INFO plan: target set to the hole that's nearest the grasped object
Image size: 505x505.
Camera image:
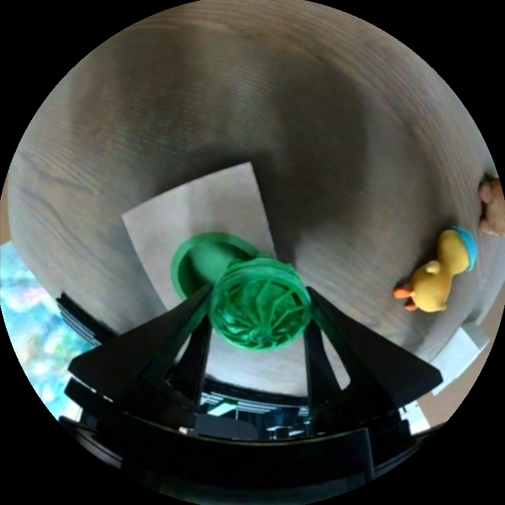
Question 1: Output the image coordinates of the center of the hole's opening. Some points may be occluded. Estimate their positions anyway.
[218, 282]

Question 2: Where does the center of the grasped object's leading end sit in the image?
[259, 292]

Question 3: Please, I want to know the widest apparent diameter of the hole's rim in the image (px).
87

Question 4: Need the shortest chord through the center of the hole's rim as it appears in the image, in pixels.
71

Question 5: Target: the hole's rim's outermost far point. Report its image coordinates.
[215, 314]

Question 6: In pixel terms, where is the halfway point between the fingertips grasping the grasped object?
[259, 294]

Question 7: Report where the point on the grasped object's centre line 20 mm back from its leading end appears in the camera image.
[259, 314]

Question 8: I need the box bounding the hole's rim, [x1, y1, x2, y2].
[177, 241, 262, 315]

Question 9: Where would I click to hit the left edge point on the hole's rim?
[177, 274]

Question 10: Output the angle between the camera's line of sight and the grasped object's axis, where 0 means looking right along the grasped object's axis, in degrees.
32

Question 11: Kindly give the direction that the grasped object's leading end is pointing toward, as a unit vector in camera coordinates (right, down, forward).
[0.03, -0.33, 0.94]

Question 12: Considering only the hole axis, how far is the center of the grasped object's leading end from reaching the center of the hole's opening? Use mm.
2 mm

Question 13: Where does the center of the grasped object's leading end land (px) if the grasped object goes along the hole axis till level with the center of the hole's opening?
[259, 290]

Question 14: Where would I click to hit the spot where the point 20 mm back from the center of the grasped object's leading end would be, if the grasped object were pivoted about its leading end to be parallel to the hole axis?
[259, 315]

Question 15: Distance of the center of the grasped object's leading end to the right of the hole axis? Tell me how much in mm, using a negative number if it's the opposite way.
25

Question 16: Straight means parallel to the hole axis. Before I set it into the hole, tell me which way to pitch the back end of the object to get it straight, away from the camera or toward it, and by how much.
Away from the camera by 3°

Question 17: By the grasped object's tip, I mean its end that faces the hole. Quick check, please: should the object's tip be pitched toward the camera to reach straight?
Yes
